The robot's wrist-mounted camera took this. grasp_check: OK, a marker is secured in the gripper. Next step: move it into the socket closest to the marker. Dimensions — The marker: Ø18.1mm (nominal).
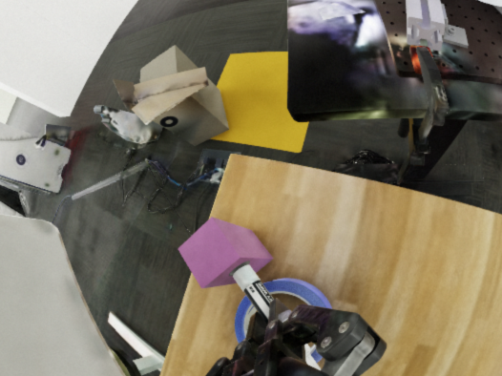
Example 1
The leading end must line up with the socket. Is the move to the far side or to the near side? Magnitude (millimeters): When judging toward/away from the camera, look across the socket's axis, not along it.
Can't tell exactly from this view: somewhere between 5 mm to the near side and 11 mm to the far side. A closer look or another angle would help.
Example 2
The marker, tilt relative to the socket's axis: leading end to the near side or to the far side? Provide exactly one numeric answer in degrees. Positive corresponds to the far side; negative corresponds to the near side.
5
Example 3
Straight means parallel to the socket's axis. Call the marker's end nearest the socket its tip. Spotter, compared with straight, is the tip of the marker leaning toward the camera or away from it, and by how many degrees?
Away from the camera, 5°
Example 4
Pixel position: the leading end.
(241, 270)
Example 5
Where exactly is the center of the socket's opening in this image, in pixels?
(239, 268)
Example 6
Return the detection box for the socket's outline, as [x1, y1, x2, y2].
[230, 261, 248, 275]
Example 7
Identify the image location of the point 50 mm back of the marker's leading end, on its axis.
(274, 316)
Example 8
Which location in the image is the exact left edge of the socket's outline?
(230, 274)
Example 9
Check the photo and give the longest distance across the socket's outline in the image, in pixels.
22 px
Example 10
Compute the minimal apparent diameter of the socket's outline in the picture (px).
5 px
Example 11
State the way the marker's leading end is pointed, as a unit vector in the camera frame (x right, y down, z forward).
[-0.53, -0.65, 0.54]
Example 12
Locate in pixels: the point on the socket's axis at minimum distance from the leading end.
(241, 270)
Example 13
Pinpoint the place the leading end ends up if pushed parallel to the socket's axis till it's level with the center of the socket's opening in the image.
(239, 268)
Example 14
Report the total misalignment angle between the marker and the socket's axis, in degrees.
5°
